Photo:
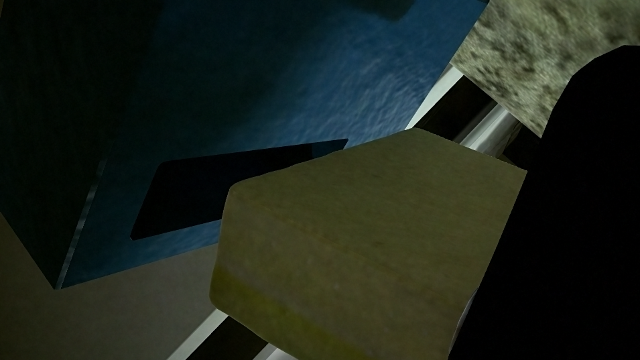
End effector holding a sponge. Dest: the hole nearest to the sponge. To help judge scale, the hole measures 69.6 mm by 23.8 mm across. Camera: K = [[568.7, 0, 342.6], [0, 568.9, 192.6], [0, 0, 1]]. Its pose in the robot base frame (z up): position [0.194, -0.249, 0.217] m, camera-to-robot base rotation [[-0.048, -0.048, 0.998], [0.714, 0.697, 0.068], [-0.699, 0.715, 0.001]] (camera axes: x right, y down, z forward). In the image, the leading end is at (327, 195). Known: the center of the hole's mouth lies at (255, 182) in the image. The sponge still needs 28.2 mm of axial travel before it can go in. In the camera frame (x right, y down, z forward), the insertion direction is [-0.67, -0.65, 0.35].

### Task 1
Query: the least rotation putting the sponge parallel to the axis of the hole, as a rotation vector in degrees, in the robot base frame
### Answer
[15, 7, -4]
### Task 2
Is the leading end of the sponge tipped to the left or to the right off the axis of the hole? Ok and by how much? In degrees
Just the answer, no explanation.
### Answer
left, 16.5°
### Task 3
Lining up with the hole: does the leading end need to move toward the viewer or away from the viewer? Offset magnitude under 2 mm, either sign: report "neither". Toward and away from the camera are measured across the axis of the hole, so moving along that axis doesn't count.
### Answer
away
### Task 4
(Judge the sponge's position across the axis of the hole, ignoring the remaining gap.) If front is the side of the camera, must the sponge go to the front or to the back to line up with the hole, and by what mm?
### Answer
To the back, 29 mm.
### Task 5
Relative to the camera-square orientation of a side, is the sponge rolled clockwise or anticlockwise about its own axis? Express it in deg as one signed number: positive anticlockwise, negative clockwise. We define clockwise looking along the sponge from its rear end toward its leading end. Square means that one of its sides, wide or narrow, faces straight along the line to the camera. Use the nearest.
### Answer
26.3
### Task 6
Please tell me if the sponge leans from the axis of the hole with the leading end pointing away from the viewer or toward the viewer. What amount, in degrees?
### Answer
away, 5.1°
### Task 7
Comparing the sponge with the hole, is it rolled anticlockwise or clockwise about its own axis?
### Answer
anticlockwise
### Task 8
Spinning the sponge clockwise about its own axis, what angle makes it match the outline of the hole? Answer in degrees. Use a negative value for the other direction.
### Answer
1.7
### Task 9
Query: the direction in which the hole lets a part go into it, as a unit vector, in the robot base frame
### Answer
[0.41, -0.91, 0.00]
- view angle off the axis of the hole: 62.5°
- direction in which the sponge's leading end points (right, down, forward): [-0.83, -0.40, 0.40]
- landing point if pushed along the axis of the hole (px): (241, 110)
